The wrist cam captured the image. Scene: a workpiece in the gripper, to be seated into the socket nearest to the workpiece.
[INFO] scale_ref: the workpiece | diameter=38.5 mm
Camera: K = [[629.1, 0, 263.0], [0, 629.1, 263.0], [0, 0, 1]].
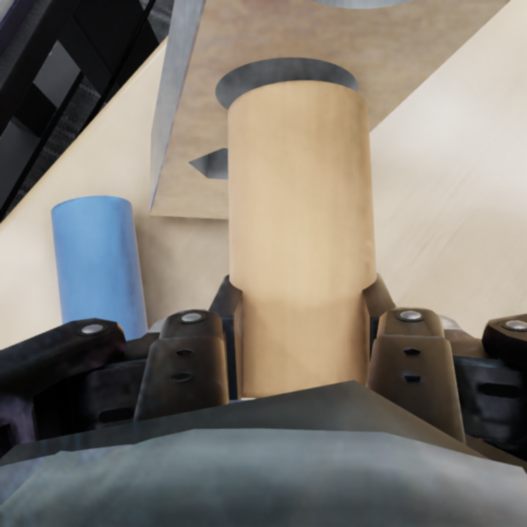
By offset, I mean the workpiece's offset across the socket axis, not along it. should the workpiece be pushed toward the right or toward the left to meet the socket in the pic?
toward the left

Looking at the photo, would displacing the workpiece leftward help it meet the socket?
Yes
